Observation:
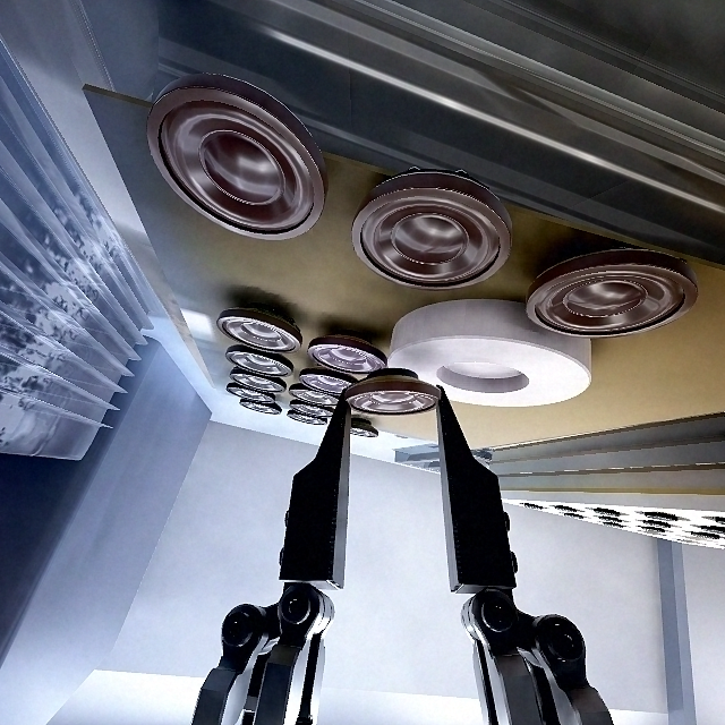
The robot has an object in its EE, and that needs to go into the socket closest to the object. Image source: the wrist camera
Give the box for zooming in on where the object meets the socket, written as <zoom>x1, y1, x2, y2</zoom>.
<zoom>180, 90, 620, 530</zoom>
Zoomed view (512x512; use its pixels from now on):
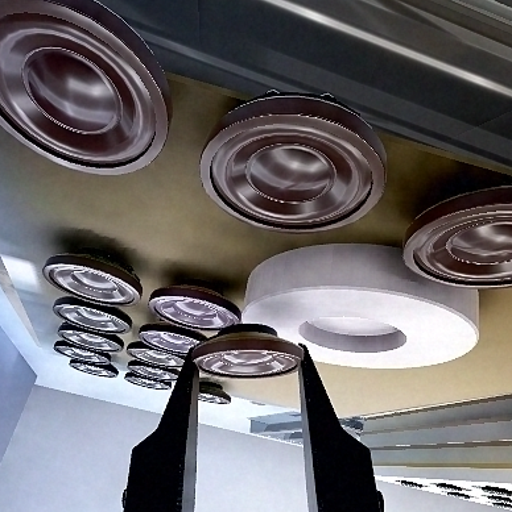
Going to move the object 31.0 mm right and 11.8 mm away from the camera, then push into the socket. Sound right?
Not yet. Tilt the object's back end 10° left, pivoting on its leading end. Then make that move, and push it straight in.
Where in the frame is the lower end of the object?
(247, 332)
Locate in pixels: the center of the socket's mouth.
(350, 336)
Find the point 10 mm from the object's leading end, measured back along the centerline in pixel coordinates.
(247, 364)
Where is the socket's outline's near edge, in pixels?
(358, 317)
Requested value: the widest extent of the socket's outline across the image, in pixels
110 px
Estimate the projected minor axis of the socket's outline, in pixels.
35 px
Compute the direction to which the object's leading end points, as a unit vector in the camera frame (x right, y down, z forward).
[0.01, -0.93, 0.36]
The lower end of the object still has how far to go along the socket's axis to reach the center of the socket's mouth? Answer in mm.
7.3 mm
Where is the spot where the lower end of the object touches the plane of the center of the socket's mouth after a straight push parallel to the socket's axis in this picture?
(251, 310)
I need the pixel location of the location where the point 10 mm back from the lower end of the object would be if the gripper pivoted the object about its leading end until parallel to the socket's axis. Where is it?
(241, 364)
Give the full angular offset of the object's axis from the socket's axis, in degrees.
10°
